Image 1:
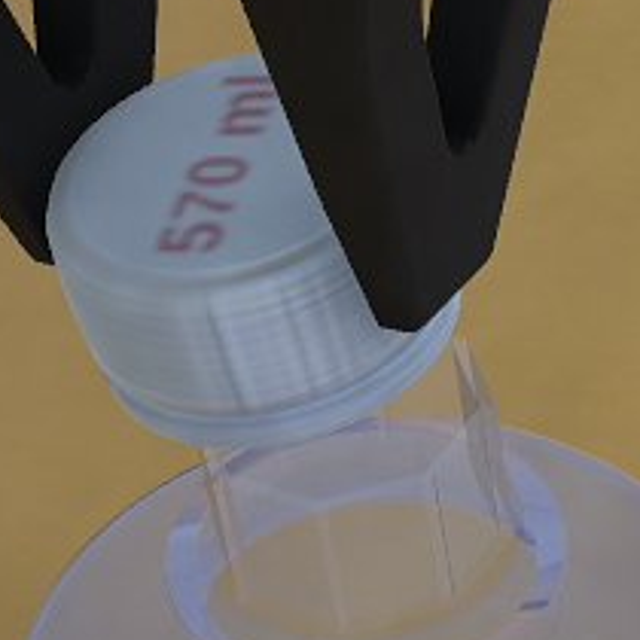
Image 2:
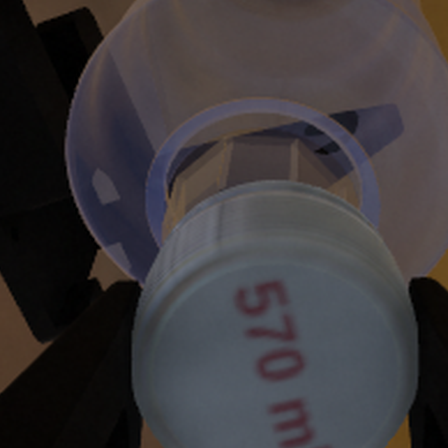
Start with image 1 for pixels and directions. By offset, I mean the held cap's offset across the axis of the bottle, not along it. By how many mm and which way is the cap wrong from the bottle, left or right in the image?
3.7 mm left

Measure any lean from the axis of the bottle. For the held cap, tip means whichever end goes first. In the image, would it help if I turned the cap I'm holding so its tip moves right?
No

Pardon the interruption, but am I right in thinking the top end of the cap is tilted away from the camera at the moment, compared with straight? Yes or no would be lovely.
No
